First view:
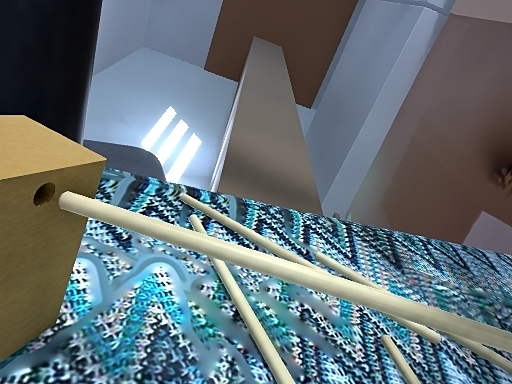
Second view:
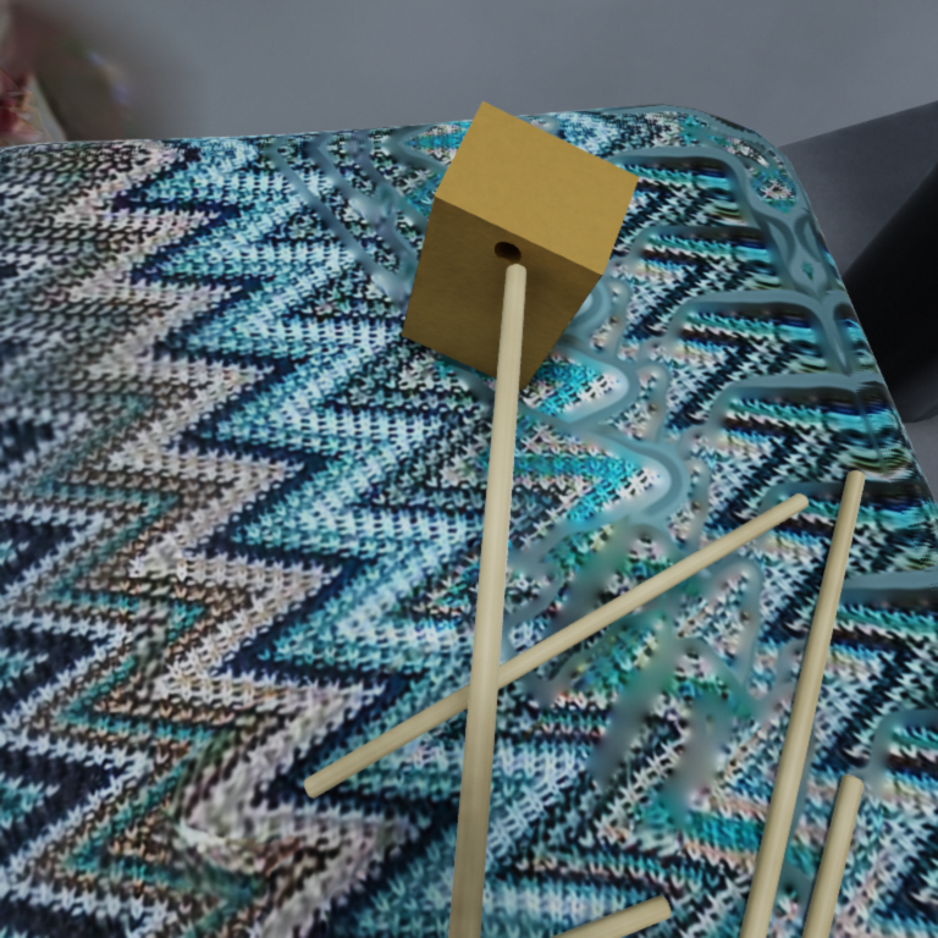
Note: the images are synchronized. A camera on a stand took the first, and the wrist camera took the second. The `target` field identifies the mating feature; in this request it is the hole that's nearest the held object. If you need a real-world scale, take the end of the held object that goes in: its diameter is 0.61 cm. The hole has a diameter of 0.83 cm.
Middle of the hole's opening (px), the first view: [44, 194]
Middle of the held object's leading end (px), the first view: [61, 198]
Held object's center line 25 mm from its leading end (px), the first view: [136, 223]
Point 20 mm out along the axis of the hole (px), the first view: [97, 223]
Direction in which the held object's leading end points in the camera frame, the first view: [-0.94, -0.32, -0.08]
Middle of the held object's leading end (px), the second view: [516, 268]
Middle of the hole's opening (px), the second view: [507, 252]
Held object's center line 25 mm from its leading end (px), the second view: [511, 339]
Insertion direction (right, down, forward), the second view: [0.35, -0.86, 0.37]
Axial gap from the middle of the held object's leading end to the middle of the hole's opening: 3.0 mm
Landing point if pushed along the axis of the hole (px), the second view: [519, 261]
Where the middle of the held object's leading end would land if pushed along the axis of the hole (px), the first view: [54, 194]
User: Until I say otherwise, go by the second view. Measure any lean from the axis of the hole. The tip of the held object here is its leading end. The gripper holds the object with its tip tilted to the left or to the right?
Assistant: The tip is tilted to the left.
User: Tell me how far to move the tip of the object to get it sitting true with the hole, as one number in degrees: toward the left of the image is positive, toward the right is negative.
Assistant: -15°
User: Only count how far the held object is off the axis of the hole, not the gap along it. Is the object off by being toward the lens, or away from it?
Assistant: Away from the lens, 1.2 mm.
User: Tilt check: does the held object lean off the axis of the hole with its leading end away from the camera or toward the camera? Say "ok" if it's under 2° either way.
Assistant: Away
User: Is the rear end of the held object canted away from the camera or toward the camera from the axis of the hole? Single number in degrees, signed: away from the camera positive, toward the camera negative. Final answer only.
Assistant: -4
